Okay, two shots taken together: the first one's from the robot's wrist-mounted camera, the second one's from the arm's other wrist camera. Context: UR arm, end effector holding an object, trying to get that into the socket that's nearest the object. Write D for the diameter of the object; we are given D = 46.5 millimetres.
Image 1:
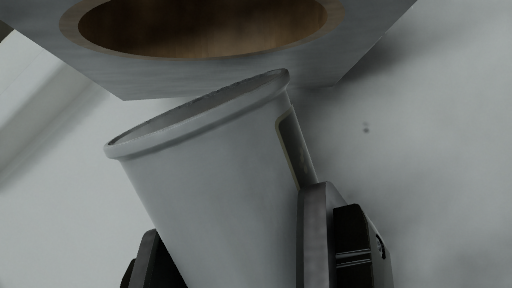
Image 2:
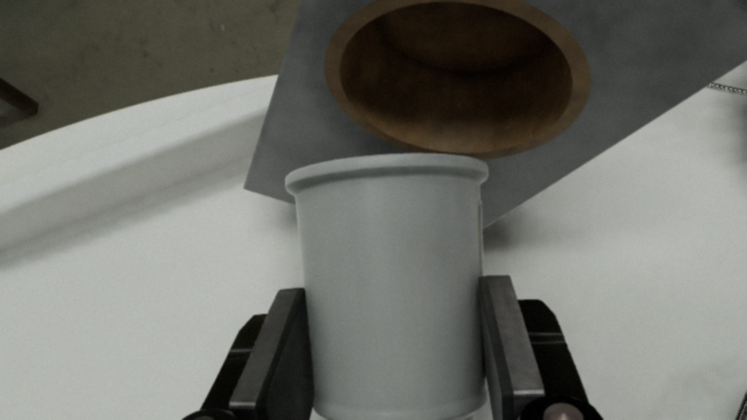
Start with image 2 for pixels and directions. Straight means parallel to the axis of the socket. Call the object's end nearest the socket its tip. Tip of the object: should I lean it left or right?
Right.
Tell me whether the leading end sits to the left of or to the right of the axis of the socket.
Left
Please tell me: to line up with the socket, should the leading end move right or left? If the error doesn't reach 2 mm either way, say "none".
Right
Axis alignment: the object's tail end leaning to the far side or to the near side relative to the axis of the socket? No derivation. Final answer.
Far side
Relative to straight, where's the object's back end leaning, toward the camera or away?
It's leaning away from the camera.
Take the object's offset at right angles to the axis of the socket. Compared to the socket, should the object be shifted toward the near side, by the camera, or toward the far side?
Toward the near side, 18.7 mm.
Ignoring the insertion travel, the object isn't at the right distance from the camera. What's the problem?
It's too far from the camera.
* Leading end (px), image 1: (195, 105)
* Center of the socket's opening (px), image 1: (205, 29)
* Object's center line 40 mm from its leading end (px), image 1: (259, 253)
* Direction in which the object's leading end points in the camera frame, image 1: [-0.38, -0.91, -0.19]
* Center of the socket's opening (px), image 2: (451, 90)
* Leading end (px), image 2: (386, 174)
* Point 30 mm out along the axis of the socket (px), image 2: (432, 219)
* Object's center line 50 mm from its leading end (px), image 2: (399, 395)
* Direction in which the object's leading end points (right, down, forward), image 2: [-0.06, -0.99, 0.11]
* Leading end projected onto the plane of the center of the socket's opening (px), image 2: (394, 131)
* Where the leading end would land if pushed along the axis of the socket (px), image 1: (191, 55)
